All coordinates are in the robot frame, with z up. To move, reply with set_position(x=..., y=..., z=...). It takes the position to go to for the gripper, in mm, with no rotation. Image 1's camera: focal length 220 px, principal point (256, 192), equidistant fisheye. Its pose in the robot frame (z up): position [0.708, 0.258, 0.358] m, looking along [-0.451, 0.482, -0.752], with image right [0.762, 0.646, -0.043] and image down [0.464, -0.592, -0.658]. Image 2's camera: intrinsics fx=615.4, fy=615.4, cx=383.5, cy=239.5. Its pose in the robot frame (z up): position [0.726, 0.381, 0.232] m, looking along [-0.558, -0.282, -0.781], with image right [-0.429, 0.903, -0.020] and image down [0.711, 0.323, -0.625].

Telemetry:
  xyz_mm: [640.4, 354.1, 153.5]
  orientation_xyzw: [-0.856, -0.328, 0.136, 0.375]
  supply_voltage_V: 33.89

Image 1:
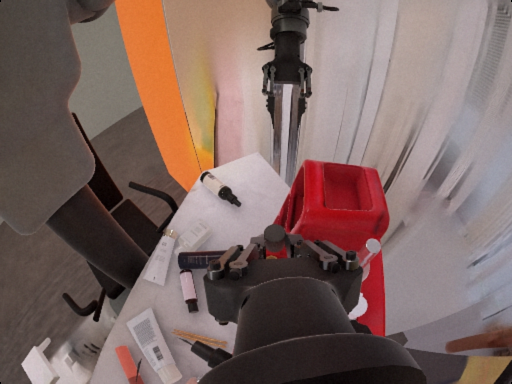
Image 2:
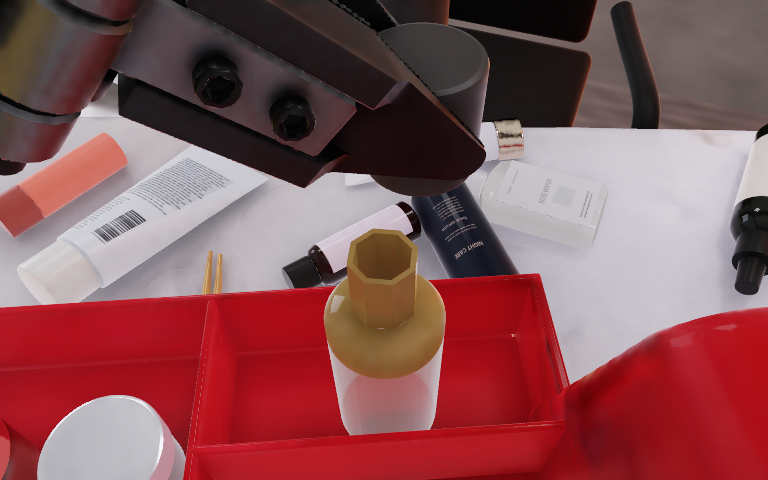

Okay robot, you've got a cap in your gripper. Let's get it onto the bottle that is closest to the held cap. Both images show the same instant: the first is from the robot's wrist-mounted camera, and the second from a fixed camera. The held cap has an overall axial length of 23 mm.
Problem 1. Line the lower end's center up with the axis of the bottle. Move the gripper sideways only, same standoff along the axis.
set_position(x=642.6, y=346.4, z=153.5)
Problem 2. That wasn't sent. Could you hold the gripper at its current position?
set_position(x=640.4, y=354.1, z=153.5)
